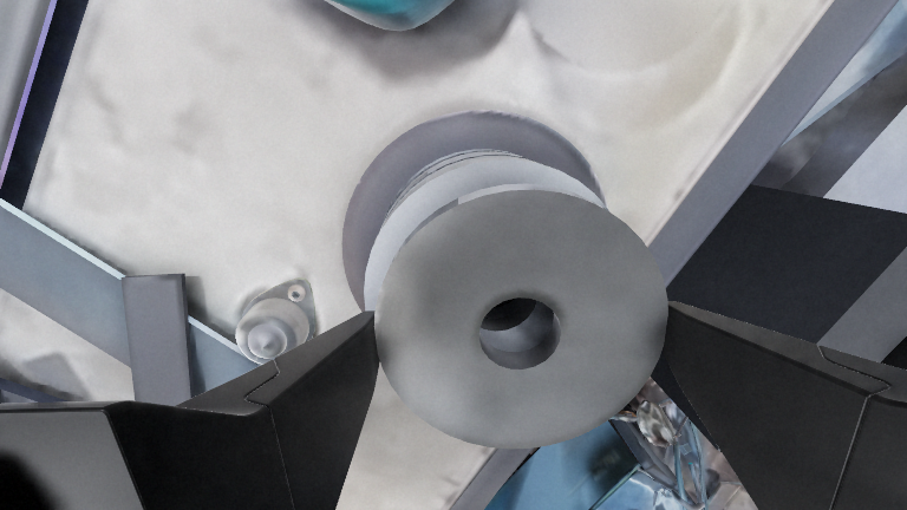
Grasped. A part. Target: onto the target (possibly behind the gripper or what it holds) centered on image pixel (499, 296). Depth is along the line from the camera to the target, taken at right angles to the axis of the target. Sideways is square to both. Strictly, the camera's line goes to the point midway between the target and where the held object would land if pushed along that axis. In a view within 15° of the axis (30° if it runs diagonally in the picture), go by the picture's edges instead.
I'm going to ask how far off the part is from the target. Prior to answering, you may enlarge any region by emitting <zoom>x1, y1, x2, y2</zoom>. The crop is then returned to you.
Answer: <zoom>260, 30, 740, 510</zoom>
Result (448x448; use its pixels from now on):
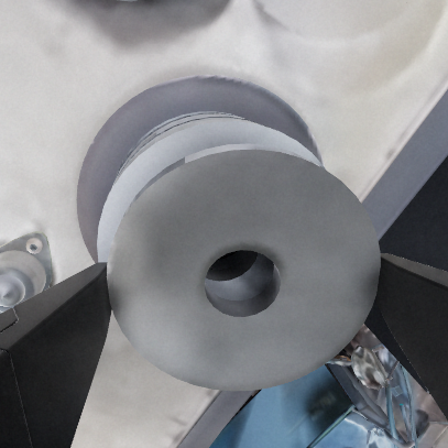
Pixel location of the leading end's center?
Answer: (238, 270)
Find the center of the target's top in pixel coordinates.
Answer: (223, 248)
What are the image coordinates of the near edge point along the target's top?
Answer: (168, 134)
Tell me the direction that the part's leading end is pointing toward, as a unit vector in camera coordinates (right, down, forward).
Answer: [0.01, -0.33, 0.94]
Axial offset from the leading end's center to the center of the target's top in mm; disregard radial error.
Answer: 4.1 mm
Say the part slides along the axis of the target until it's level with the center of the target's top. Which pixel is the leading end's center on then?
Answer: (235, 264)
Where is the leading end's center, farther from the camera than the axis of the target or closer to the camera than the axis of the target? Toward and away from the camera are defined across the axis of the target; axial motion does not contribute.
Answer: Farther
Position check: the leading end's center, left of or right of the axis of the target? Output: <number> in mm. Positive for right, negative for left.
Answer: 1.2
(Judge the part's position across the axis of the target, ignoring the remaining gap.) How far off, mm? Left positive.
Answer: -1.2 mm
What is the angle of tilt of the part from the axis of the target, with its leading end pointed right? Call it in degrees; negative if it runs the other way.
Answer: 5
